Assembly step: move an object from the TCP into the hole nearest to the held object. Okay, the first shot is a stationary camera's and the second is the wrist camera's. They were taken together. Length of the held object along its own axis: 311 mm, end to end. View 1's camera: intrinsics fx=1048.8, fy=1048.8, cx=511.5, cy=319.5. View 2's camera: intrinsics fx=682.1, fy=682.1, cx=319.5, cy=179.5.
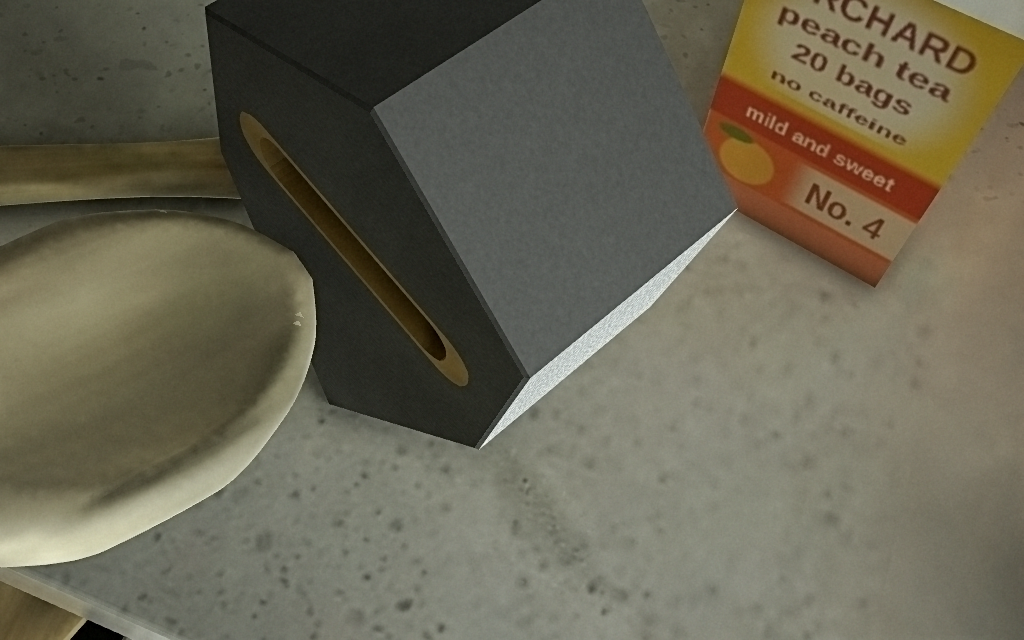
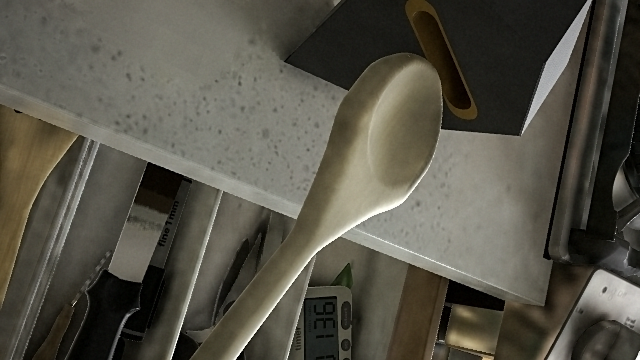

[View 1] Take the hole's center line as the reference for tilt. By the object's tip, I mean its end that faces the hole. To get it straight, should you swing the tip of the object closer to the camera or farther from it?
closer

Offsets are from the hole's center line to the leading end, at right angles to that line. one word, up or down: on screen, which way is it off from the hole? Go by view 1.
up

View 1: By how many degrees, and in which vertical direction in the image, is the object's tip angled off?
7° down

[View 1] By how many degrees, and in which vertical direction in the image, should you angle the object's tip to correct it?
7° up

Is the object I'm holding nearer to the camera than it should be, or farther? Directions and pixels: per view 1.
It's nearer than it should be.

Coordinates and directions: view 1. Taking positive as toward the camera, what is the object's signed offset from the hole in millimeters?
+1 mm

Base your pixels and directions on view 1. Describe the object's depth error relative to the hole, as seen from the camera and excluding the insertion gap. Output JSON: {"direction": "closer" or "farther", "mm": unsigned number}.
{"direction": "closer", "mm": 1}
